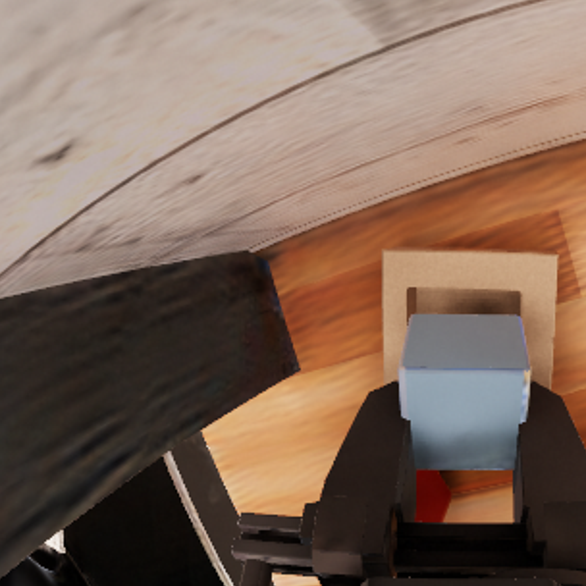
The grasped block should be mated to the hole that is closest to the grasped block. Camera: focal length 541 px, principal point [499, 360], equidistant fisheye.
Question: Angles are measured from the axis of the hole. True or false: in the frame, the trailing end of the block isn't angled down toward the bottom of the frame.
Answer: False

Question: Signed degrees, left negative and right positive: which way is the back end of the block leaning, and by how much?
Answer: +8°

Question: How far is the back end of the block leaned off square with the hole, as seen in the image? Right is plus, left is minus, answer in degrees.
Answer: 8°

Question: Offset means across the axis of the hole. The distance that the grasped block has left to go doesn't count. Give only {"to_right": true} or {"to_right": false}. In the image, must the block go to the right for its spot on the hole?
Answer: {"to_right": false}

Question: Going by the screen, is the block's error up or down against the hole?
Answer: The error is down on the screen.
